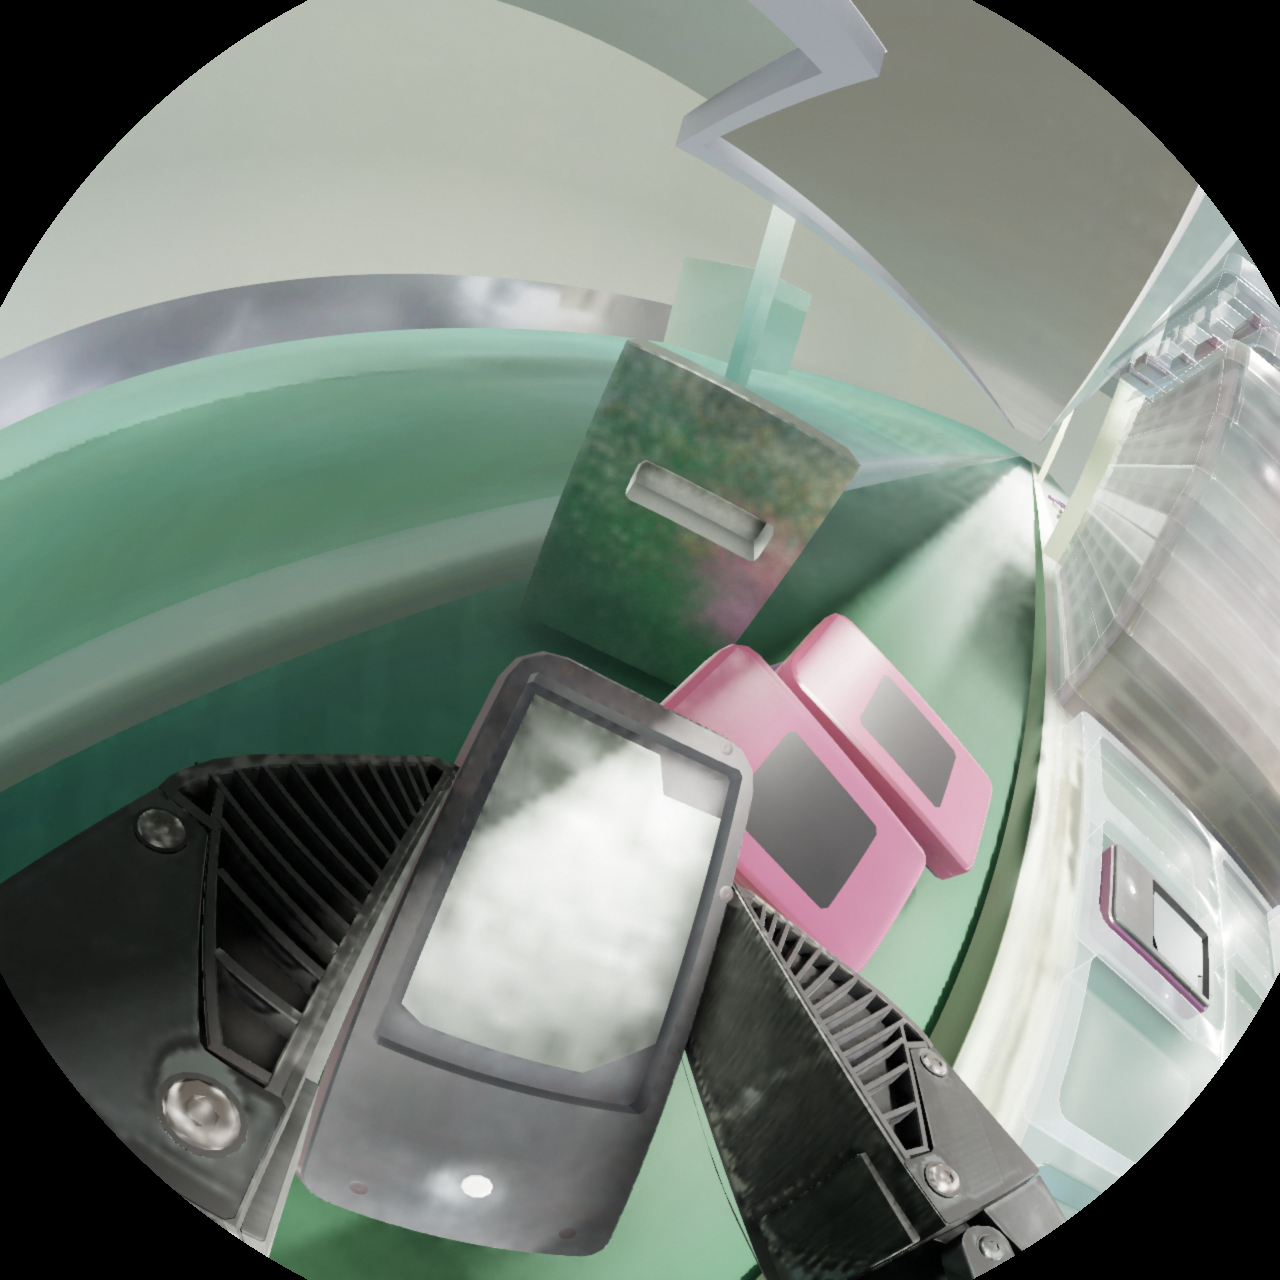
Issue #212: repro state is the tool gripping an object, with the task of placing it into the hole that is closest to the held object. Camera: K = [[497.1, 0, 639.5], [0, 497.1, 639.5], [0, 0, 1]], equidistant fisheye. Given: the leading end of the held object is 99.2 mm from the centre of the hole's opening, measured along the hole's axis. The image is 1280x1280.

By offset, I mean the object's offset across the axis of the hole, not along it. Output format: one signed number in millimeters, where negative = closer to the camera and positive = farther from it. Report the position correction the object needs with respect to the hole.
-3.5

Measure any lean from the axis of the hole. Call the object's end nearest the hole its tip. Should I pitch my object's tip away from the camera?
Yes.

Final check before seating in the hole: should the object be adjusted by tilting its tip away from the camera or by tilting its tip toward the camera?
It should be adjusted by tilting its tip 17° away from the camera.

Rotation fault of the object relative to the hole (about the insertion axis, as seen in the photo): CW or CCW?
CW

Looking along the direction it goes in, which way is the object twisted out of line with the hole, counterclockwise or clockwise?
It's twisted 5° clockwise out of line.

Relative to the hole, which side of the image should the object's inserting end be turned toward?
Left

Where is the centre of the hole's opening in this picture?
(700, 511)

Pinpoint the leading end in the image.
(638, 707)

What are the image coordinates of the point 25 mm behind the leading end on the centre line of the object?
(597, 823)

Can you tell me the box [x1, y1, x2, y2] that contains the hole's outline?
[622, 457, 777, 563]

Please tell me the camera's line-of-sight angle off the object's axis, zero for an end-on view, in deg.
62

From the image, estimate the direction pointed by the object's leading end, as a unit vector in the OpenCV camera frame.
[0.29, -0.77, 0.57]

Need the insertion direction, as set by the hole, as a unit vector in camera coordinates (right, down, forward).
[0.19, -0.59, 0.79]

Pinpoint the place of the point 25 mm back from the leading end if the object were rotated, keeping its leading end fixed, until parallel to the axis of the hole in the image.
(608, 809)

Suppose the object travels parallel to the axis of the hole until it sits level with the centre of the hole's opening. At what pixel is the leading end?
(691, 518)

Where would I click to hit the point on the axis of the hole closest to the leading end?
(653, 698)
